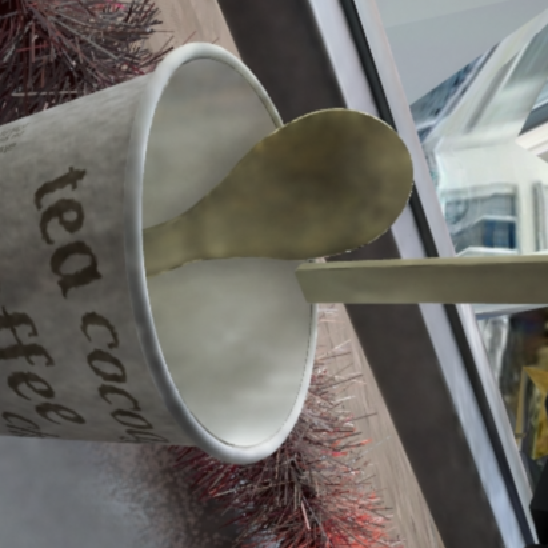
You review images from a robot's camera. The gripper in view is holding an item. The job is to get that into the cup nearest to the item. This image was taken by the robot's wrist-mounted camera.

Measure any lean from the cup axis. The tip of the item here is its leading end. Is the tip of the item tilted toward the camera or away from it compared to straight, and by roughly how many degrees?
Away from the camera, 9.6°
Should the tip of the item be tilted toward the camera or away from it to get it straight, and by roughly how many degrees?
Toward the camera, 9.6°
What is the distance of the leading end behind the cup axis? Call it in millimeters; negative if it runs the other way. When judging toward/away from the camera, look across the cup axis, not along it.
19.2
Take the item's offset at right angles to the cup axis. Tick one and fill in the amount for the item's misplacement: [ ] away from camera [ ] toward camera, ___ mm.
Away from camera, 19.2 mm
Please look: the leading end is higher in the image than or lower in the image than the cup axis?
Lower
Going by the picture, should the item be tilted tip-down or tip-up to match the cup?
tip-down
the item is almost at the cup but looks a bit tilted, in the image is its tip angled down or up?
its tip is angled up.
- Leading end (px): (303, 283)
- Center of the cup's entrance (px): (241, 247)
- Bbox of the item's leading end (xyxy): [293, 262, 312, 304]
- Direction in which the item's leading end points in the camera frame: [-0.86, 0.06, 0.51]
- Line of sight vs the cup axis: 65.4°
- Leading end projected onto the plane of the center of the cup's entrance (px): (281, 286)
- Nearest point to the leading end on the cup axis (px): (264, 243)
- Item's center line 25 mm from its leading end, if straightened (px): (408, 269)
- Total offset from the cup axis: 21.5 mm
